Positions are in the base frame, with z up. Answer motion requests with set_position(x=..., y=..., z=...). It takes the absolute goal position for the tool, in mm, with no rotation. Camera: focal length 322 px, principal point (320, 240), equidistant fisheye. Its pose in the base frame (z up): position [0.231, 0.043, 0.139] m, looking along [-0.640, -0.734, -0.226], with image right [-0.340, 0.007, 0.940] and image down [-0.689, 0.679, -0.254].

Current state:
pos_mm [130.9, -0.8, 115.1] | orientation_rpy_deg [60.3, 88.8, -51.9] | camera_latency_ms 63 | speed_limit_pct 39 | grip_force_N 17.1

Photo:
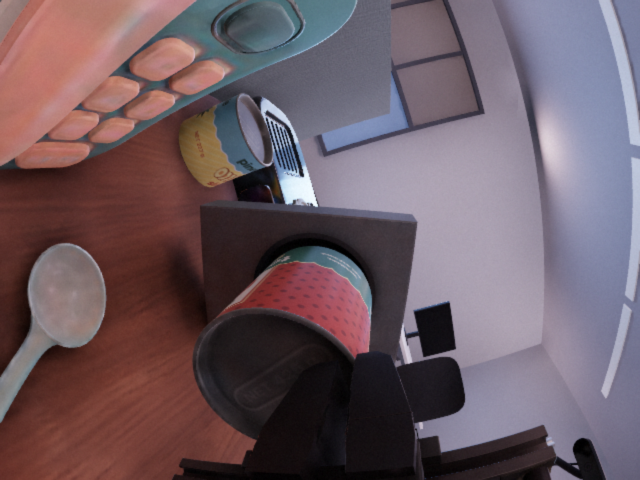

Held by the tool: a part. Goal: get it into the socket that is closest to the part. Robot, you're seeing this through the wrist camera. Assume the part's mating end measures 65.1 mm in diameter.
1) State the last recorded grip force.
17.1 N
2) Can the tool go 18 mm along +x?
set_position(x=148.9, y=-0.8, z=115.1)
